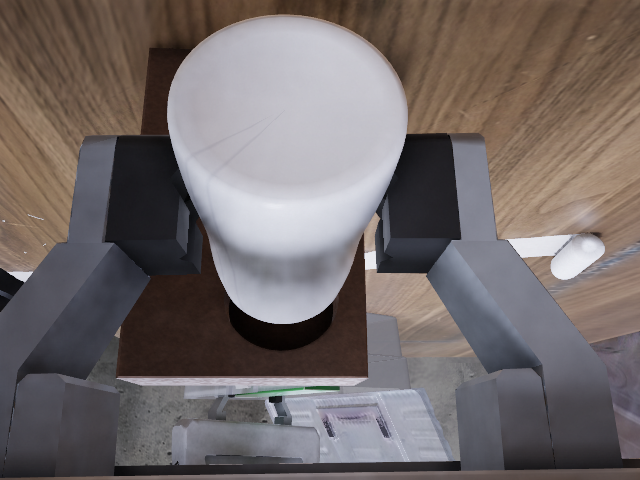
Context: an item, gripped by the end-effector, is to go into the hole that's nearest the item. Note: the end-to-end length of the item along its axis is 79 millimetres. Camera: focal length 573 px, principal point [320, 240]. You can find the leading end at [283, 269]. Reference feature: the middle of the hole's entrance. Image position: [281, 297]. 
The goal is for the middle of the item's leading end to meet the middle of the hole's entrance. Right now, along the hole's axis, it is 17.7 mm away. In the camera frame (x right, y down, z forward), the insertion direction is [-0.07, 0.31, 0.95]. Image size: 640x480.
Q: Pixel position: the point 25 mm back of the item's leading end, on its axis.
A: [284, 238]
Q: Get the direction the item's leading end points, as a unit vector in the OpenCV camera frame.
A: [-0.07, 0.32, 0.95]
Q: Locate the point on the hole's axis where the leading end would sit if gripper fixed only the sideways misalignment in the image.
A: [282, 282]
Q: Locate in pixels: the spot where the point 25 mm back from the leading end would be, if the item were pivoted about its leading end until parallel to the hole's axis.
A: [284, 240]
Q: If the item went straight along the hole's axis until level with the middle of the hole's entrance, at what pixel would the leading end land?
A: [282, 285]
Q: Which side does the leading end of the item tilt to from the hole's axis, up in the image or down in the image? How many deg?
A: 1° down
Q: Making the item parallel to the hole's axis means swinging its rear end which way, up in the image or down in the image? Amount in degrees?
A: 1° down
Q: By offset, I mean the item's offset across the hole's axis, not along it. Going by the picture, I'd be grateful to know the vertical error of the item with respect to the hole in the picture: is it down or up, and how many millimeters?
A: Up, 3.4 mm
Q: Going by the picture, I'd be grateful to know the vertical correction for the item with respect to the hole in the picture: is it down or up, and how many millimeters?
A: Down, 3.4 mm
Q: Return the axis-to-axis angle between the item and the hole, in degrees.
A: 1
